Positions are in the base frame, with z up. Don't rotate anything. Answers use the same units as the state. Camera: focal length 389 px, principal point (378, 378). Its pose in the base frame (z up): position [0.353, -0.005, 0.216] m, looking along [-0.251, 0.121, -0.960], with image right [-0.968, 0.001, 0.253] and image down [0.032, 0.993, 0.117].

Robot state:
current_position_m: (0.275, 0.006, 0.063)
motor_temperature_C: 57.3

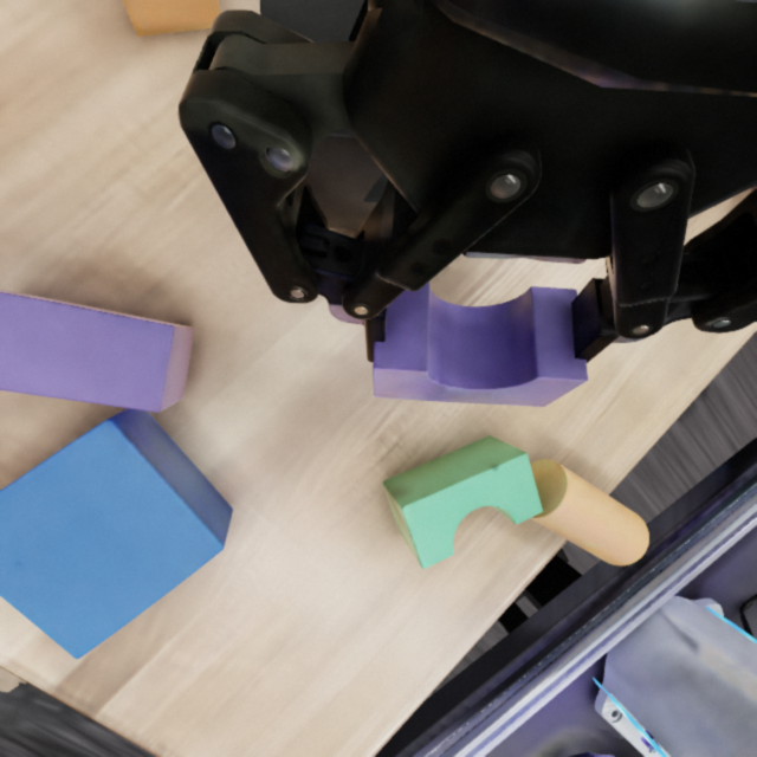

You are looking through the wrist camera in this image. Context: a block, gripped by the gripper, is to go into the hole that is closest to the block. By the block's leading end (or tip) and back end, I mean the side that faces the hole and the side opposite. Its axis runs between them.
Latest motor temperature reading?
57.3 C
